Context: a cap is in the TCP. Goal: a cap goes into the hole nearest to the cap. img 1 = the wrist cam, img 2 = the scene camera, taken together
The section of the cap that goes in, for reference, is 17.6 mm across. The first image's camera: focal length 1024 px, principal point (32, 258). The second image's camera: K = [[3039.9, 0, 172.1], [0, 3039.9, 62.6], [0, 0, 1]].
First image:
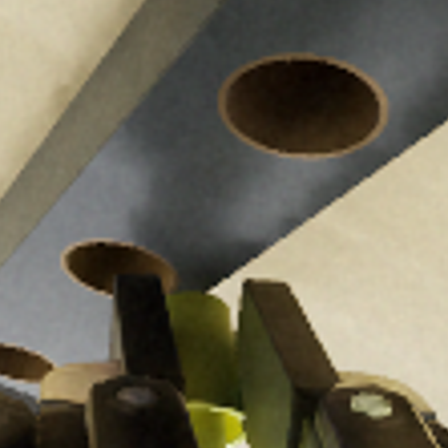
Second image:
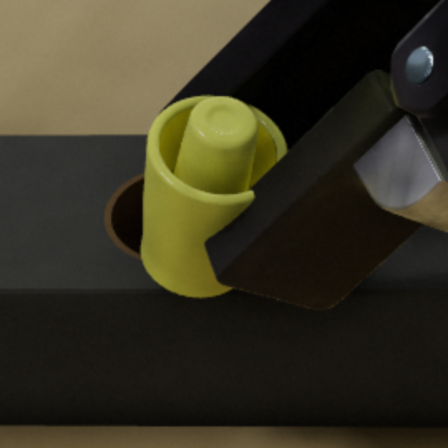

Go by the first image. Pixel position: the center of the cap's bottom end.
(187, 314)
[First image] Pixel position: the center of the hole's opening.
(119, 271)
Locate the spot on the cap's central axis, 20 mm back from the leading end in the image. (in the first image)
(195, 418)
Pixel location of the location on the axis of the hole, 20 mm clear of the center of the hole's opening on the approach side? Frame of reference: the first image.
(95, 374)
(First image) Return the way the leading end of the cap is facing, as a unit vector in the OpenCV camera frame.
[0.03, -0.82, 0.57]
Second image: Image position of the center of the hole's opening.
(180, 214)
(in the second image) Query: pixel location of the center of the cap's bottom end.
(194, 254)
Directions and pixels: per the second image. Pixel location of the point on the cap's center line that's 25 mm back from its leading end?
(221, 135)
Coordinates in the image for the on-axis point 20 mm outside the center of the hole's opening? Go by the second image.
(174, 104)
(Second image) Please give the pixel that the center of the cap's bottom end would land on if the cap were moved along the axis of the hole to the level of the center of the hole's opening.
(195, 278)
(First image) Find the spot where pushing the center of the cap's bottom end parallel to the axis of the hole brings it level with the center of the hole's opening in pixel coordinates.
(191, 292)
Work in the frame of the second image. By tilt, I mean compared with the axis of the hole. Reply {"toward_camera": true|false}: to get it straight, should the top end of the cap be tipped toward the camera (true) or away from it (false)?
{"toward_camera": false}
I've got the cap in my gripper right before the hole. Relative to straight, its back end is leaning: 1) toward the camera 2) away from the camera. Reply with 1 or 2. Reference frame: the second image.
1
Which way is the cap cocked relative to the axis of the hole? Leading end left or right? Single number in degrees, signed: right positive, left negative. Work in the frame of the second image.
-10
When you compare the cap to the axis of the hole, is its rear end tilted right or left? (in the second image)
right
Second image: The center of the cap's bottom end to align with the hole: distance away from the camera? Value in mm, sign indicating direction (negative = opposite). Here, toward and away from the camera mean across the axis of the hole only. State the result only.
+13.4
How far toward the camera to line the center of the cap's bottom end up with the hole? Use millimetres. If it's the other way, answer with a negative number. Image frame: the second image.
-13.4
